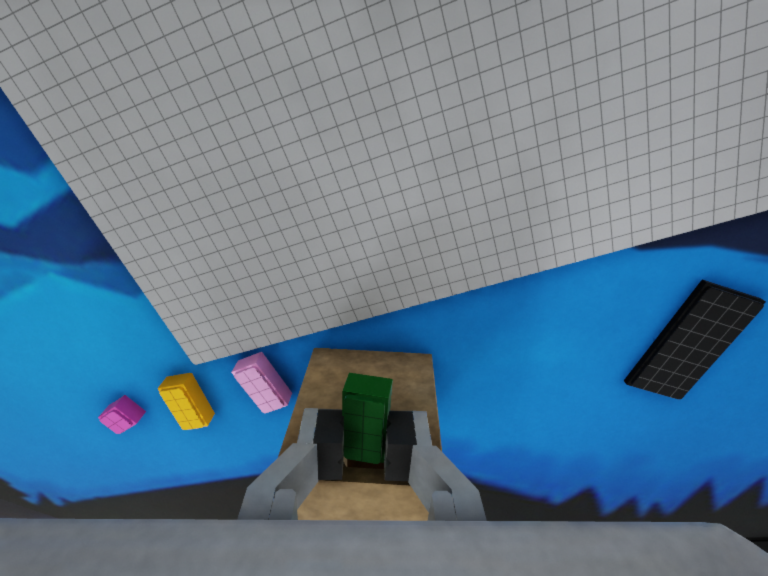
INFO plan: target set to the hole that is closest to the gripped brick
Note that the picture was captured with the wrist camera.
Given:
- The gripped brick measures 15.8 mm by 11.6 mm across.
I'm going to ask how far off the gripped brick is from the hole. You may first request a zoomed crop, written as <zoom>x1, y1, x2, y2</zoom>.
<zoom>270, 320, 440, 490</zoom>
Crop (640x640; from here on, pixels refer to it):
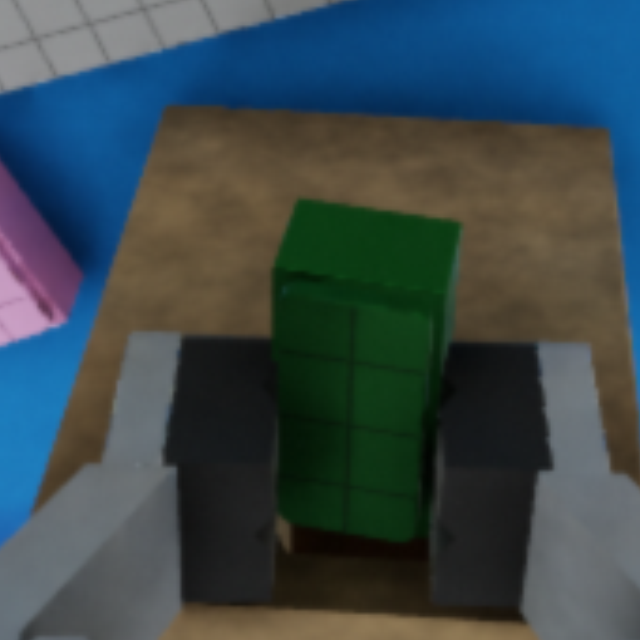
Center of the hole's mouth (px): (373, 495)
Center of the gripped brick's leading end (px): (356, 494)
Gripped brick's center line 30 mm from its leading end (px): (366, 265)
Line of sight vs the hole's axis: 40°
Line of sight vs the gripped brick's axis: 40°
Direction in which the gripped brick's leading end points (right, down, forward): [-0.05, 0.88, 0.47]
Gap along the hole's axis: 3.2 mm
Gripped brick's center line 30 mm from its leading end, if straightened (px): (361, 266)
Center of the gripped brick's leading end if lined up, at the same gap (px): (373, 473)
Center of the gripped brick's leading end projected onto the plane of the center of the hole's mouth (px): (356, 517)
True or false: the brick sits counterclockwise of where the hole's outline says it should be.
False.
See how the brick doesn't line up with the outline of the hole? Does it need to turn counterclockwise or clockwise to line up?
counterclockwise
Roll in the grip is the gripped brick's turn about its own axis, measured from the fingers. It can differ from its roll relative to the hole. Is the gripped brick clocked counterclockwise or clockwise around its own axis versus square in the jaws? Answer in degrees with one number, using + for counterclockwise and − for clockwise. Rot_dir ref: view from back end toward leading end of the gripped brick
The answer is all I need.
-11
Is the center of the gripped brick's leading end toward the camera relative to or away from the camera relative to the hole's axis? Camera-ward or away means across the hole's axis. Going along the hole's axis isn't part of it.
Toward
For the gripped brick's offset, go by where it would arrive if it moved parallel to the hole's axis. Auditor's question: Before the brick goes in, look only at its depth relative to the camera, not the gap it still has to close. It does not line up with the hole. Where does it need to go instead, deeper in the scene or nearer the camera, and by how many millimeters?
Deeper in the scene, 2.6 mm
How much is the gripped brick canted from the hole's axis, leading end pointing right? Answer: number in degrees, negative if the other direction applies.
-1
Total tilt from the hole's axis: 1°
